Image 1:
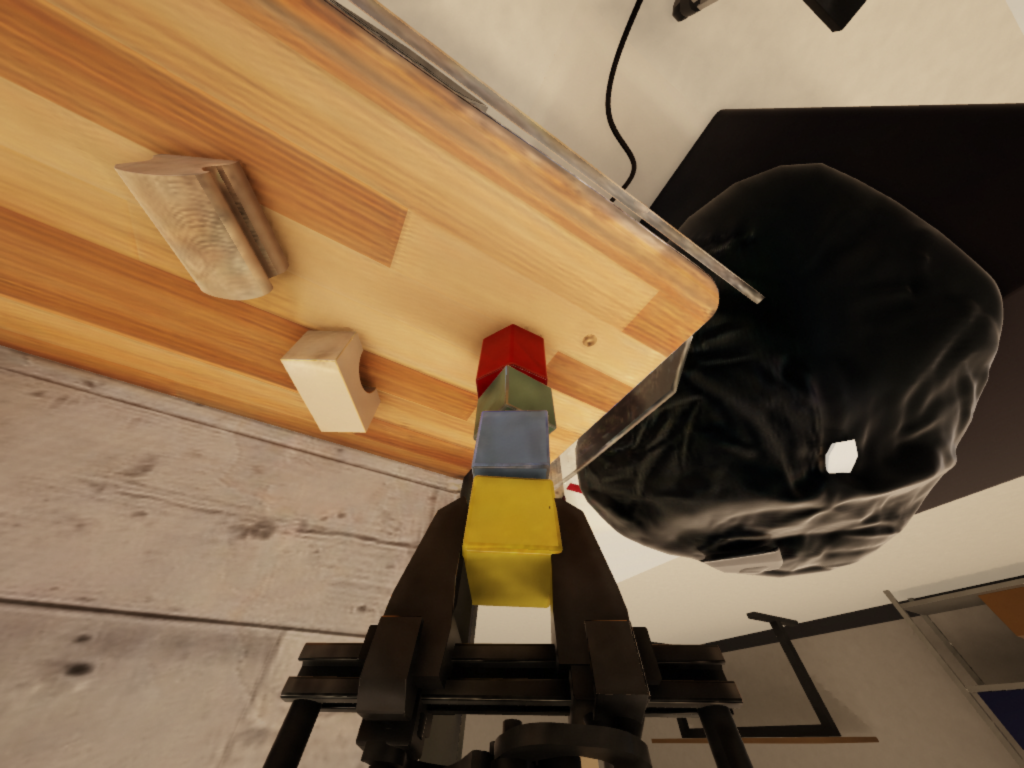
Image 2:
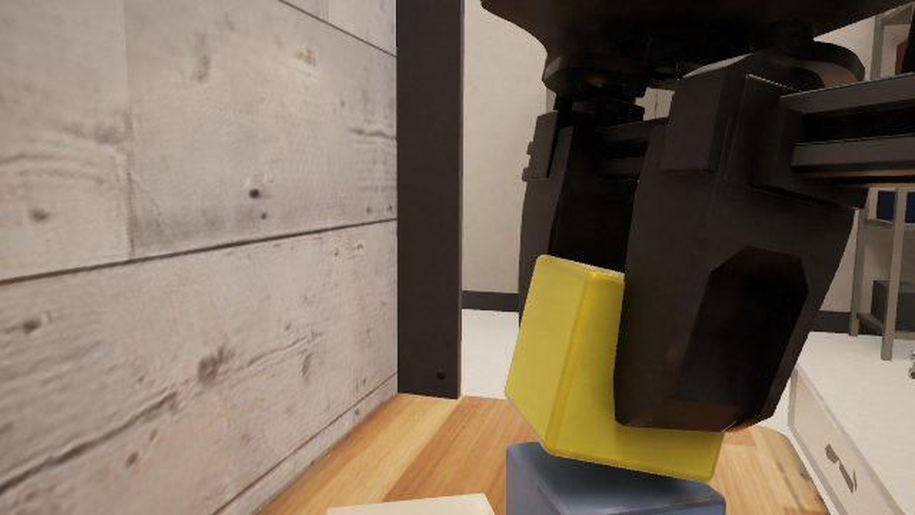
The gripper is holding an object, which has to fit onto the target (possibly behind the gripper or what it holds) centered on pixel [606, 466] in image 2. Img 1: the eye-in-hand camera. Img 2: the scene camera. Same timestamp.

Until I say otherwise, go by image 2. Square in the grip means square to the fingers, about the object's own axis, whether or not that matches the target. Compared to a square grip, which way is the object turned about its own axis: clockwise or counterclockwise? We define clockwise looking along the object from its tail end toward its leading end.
Clockwise
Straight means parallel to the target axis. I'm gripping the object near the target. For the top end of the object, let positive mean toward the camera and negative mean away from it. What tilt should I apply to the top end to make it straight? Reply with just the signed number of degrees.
6
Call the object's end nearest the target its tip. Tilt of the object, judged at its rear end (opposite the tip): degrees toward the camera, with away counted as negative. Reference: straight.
-6°
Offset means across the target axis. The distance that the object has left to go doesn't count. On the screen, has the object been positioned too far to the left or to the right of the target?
It has been positioned too far to the left.
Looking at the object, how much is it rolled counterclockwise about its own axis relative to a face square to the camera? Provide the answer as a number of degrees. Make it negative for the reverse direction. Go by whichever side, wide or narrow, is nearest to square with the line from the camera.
26
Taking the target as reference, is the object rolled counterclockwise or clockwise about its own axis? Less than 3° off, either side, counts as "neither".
Clockwise
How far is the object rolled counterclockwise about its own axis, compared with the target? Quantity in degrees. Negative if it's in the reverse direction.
-5
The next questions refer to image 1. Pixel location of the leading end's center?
(510, 503)
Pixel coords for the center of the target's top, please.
(511, 487)
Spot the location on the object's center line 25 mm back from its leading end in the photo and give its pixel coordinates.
(510, 567)
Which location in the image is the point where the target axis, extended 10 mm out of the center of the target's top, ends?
(511, 512)
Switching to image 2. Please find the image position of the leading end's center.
(596, 437)
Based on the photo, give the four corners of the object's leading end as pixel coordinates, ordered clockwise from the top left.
(500, 396), (636, 423), (714, 487), (543, 456)
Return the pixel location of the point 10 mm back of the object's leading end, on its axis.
(611, 383)
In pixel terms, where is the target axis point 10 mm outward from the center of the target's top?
(608, 413)
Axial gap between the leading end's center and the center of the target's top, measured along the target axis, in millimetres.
5.6 mm
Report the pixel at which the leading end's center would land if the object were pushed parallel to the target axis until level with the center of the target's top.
(595, 467)
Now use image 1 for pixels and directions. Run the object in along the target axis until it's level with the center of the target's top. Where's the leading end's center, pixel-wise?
(510, 490)
